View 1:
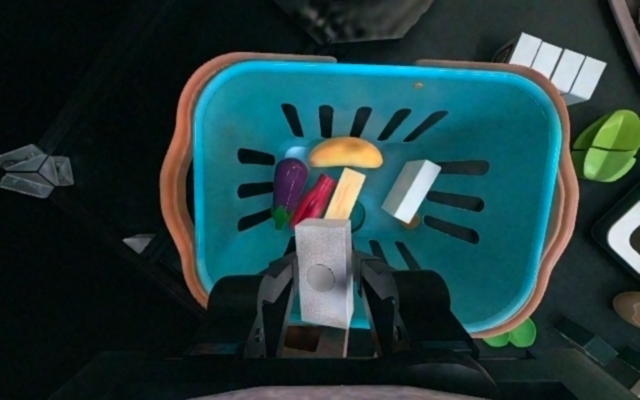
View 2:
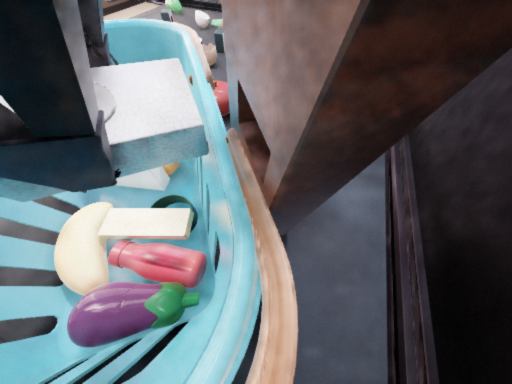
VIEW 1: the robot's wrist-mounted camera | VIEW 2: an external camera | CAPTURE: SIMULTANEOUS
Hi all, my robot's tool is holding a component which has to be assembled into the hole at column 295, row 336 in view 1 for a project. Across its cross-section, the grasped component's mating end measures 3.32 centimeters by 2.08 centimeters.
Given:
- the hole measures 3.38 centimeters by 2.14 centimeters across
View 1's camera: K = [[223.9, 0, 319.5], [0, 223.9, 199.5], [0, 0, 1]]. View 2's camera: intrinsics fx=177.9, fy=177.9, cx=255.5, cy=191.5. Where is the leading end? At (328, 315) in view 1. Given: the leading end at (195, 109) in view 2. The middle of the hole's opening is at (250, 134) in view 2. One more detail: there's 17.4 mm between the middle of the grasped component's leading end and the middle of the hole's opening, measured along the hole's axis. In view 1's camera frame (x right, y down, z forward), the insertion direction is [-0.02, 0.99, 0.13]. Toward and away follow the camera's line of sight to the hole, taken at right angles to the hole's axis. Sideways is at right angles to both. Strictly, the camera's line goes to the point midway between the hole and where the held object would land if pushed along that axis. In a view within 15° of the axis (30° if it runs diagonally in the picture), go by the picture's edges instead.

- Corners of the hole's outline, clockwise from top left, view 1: (279, 323), (321, 330), (315, 352), (267, 344)
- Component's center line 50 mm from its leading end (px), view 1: (324, 248)
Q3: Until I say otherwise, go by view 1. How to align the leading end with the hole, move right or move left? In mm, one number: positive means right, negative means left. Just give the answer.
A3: -22.7
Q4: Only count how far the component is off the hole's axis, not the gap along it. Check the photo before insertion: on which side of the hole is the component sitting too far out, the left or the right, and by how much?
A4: The right, 22.7 mm
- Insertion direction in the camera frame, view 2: [0.94, -0.27, 0.19]
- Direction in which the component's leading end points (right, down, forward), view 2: [0.92, -0.31, 0.25]
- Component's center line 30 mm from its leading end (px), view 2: (116, 124)
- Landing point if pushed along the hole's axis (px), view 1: (327, 338)
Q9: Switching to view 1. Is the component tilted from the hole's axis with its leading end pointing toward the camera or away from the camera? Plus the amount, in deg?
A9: Away, 1°
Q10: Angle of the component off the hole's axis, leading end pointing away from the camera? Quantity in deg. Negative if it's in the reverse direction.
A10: 1
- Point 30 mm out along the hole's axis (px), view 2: (168, 152)
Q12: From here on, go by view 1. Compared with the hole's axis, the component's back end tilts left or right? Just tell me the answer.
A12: Left
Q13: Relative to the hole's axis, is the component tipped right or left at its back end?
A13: Left
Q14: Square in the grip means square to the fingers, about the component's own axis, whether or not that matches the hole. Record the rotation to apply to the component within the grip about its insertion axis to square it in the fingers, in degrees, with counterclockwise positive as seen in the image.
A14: +17°
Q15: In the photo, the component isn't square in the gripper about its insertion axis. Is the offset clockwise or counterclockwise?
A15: Clockwise
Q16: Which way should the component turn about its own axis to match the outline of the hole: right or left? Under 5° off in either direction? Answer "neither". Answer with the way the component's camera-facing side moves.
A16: Right
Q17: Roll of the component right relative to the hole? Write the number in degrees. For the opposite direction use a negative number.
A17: -7
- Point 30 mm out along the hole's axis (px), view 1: (296, 298)
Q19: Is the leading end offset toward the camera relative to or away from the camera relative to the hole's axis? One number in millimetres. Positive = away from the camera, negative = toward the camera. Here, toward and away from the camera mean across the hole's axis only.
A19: -1.0
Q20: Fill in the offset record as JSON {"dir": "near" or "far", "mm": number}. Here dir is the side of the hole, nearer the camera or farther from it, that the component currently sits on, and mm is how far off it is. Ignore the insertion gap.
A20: {"dir": "near", "mm": 1.0}
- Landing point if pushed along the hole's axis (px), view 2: (234, 102)
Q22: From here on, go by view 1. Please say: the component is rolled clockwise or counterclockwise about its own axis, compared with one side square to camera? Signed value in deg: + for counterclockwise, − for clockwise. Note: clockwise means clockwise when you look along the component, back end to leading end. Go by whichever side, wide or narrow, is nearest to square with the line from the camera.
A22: -18
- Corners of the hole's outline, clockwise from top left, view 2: (237, 77), (270, 152), (263, 185), (238, 122)
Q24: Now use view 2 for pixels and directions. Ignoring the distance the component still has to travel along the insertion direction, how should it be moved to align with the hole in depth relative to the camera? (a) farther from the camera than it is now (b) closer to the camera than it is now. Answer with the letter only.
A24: b
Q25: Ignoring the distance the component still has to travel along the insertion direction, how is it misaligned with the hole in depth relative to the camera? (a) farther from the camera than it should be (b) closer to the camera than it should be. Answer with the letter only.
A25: a
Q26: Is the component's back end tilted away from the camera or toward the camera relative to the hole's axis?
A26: Toward
